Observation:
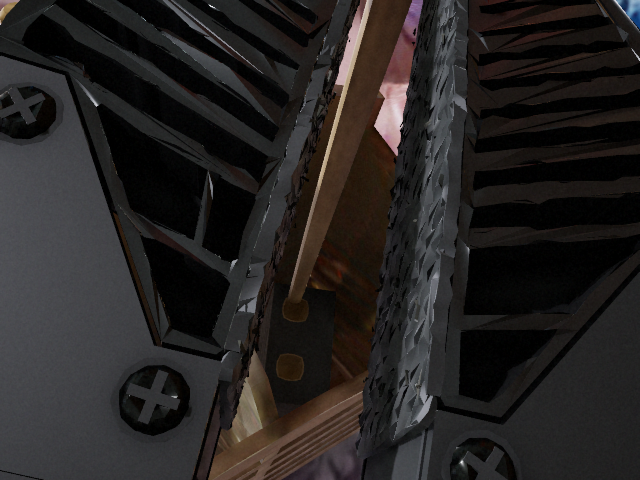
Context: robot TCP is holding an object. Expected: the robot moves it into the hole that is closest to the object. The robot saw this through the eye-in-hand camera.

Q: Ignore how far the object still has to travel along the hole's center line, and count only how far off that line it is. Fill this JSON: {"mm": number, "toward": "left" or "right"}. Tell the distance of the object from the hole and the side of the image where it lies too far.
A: {"mm": 2.0, "toward": "left"}
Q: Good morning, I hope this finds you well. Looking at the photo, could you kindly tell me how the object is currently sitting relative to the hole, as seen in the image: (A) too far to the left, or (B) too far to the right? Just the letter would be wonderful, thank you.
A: A
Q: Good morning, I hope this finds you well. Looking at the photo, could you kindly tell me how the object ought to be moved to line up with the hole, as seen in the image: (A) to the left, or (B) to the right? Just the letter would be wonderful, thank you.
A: B
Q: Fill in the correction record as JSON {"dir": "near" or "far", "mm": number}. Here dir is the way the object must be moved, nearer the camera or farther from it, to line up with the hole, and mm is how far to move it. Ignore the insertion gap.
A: {"dir": "near", "mm": 3.0}
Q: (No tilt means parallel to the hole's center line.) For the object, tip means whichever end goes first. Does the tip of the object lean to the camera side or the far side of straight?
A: It leans to the far side, by 10°.
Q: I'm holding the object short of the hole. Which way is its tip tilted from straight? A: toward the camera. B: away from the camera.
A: B
